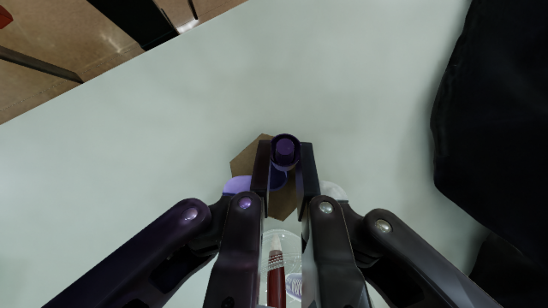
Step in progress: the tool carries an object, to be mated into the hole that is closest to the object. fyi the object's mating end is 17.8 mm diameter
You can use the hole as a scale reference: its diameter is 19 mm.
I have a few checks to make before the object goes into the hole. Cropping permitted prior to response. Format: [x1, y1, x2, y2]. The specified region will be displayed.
[240, 110, 340, 210]
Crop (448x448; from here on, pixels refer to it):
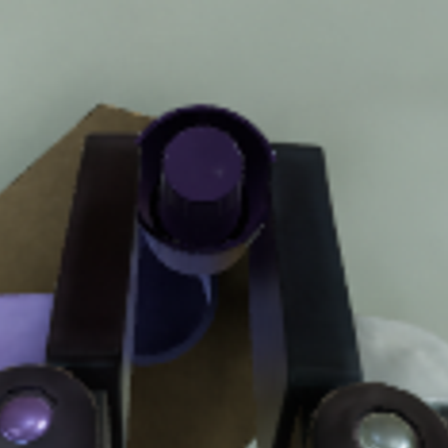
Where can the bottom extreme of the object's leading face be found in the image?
x=199, y=277
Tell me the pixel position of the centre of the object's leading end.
x=198, y=223
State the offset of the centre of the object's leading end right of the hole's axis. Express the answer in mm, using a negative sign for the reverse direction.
+8
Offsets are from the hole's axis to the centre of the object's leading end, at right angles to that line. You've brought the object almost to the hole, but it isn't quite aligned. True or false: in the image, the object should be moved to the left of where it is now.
True
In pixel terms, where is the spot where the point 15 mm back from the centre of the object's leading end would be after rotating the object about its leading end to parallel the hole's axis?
x=199, y=196
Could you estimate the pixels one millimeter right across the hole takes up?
6.9
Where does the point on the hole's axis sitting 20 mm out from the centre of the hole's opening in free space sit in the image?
x=135, y=263
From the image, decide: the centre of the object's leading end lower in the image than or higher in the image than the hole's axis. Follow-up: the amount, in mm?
higher, 9 mm
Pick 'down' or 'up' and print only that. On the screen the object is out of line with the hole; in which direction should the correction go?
down
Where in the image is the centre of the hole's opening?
x=143, y=288
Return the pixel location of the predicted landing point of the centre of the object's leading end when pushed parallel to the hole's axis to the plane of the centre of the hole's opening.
x=198, y=225
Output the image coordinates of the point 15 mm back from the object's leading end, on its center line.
x=200, y=195
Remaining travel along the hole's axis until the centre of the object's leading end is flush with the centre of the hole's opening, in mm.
Unclear from nearly end-on: roughly 0 to 12 mm. A look from the side would settle it.
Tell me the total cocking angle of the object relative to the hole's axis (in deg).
1°
